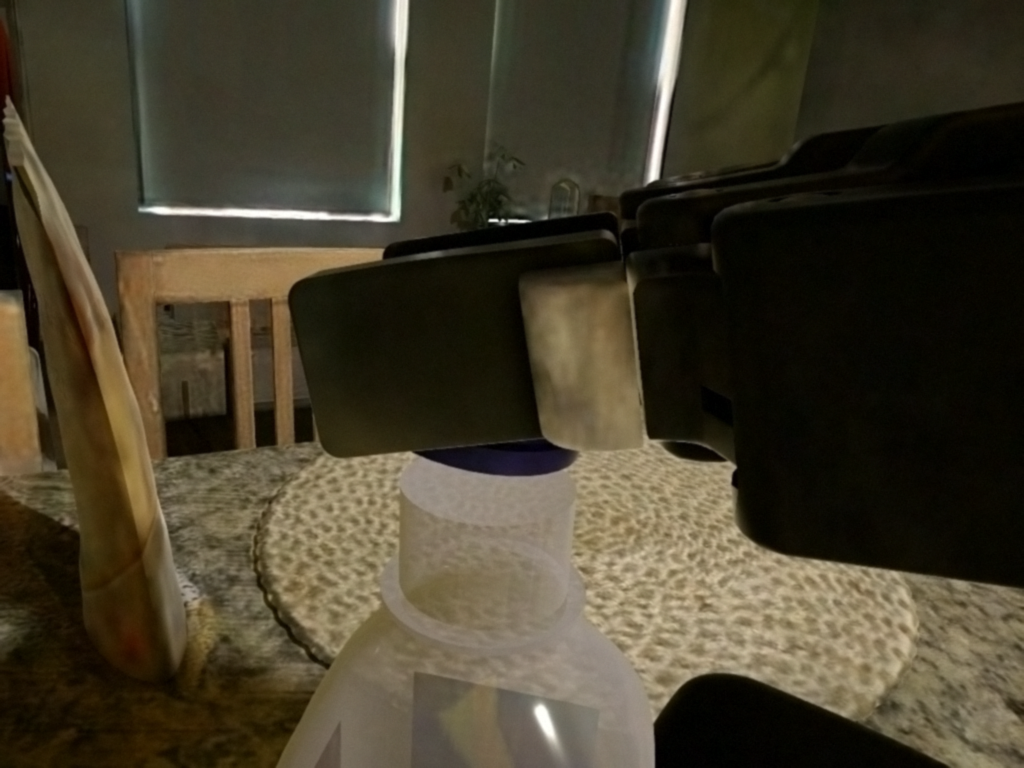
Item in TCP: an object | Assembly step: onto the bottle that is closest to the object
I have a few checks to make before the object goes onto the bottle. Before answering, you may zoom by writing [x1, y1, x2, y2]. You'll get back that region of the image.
[240, 260, 580, 600]
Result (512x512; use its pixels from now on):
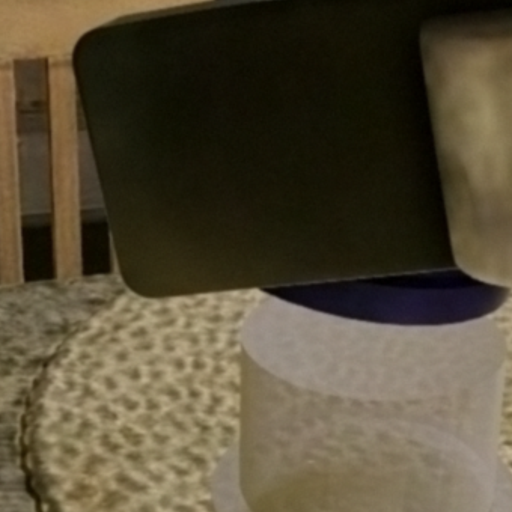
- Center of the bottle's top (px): (374, 333)
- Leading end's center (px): (355, 249)
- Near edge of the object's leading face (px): (347, 320)
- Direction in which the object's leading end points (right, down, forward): [-0.22, 0.92, 0.32]
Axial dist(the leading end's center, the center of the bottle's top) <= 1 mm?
No
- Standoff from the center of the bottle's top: 8.5 mm
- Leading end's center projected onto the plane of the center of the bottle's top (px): (349, 330)
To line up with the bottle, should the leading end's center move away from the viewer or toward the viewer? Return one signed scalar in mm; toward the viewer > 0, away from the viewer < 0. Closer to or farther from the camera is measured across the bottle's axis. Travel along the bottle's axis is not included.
0.3
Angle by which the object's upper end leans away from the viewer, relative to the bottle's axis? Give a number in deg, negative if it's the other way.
-1
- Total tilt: 8 degrees
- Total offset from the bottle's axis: 2.5 mm
